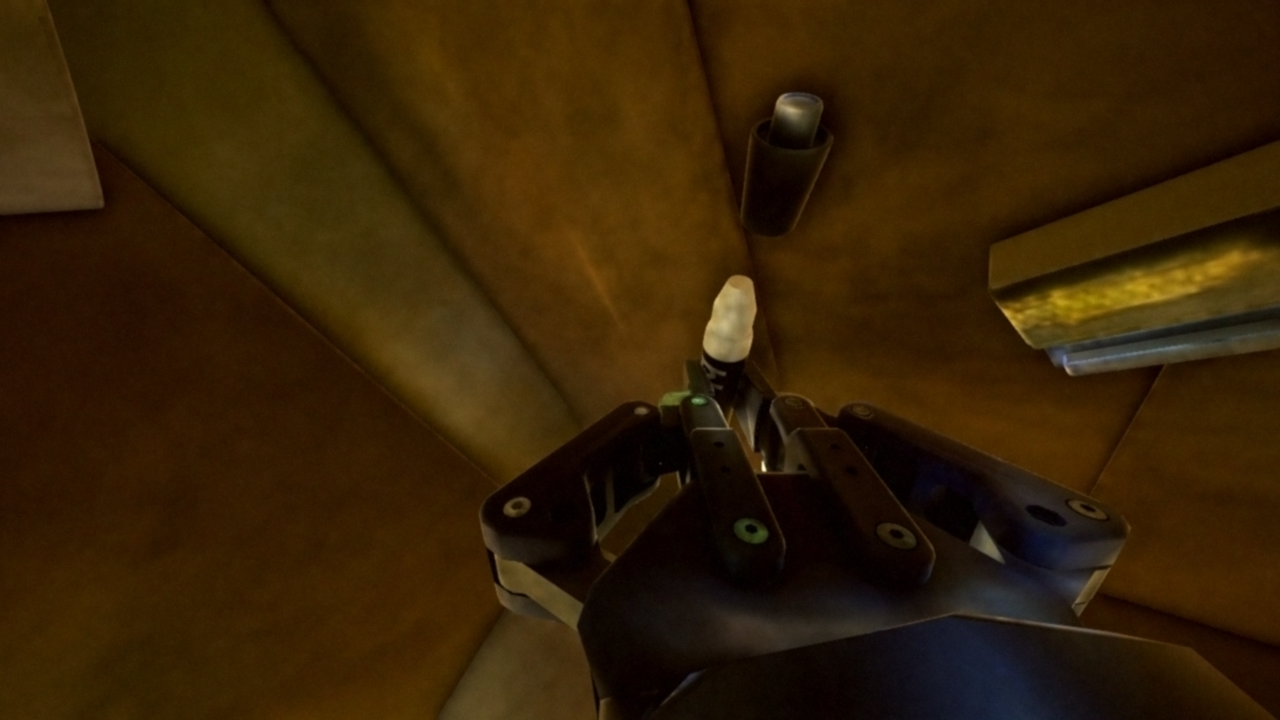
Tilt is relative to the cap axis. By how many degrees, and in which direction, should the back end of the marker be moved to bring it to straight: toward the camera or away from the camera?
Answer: 6°, away from the camera
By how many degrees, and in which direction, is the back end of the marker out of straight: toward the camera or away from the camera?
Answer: 6°, toward the camera
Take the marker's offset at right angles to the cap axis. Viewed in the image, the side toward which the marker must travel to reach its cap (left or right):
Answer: Right
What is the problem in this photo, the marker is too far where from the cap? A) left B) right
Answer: A
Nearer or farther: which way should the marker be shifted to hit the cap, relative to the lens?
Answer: Farther
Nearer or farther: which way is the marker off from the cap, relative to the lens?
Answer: Nearer
